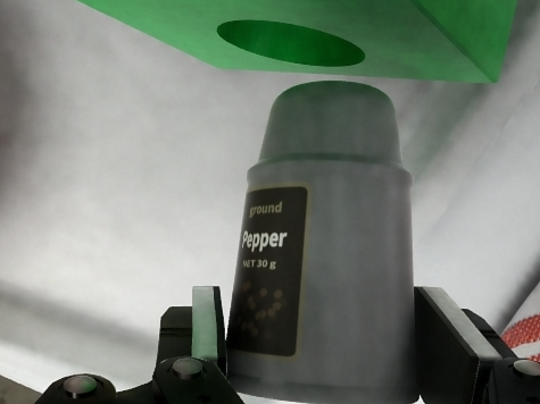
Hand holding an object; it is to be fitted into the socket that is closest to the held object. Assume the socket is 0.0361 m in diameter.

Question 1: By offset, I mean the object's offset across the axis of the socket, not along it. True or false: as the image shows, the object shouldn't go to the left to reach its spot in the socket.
False
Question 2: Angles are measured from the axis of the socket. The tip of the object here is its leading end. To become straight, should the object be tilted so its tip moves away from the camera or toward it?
It should be tilted so its tip moves toward the camera.
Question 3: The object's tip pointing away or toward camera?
away
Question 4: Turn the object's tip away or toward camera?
toward
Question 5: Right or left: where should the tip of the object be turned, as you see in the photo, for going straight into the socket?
right
